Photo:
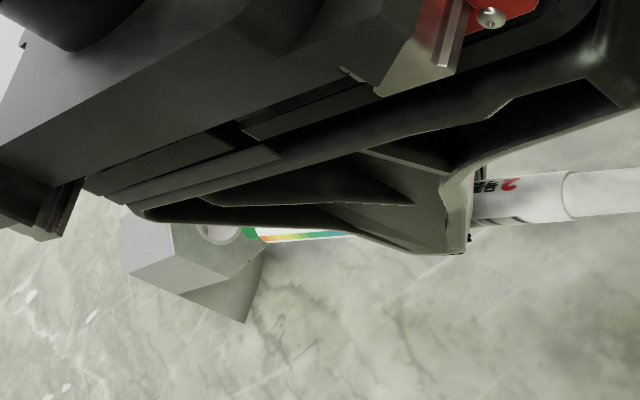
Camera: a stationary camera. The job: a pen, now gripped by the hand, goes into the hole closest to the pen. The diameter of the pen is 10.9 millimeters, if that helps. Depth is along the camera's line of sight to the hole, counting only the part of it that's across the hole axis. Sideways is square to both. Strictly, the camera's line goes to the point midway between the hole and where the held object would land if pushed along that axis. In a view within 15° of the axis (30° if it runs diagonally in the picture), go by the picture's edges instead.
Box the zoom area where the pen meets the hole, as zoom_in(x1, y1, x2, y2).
zoom_in(160, 170, 290, 300)
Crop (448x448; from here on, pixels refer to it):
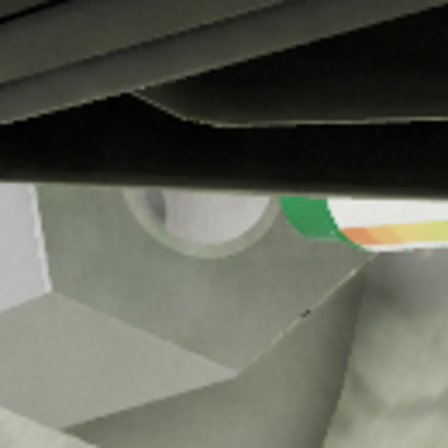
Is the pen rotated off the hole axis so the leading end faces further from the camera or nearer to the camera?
Nearer
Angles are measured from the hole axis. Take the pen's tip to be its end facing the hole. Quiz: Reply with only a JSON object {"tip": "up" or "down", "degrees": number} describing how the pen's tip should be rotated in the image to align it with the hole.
{"tip": "down", "degrees": 10.8}
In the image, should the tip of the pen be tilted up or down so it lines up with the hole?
down
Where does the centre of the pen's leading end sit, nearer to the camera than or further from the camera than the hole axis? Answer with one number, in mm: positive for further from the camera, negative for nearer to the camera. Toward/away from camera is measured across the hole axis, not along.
5.1
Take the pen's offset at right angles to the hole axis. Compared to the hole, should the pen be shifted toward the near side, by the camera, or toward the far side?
Toward the near side, 5.1 mm.
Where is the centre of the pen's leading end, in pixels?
(316, 187)
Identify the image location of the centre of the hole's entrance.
(203, 166)
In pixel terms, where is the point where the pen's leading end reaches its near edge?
(277, 206)
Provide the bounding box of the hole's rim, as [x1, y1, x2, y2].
[131, 91, 274, 243]
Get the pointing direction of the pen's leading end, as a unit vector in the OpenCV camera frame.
[-0.69, 0.08, 0.72]
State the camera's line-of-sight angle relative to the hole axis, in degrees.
26.1
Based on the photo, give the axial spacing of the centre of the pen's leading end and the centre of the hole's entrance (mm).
7.2
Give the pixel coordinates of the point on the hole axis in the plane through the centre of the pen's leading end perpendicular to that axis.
(239, 150)
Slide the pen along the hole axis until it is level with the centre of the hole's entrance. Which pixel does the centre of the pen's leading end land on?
(279, 202)
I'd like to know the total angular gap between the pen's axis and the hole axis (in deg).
14.7
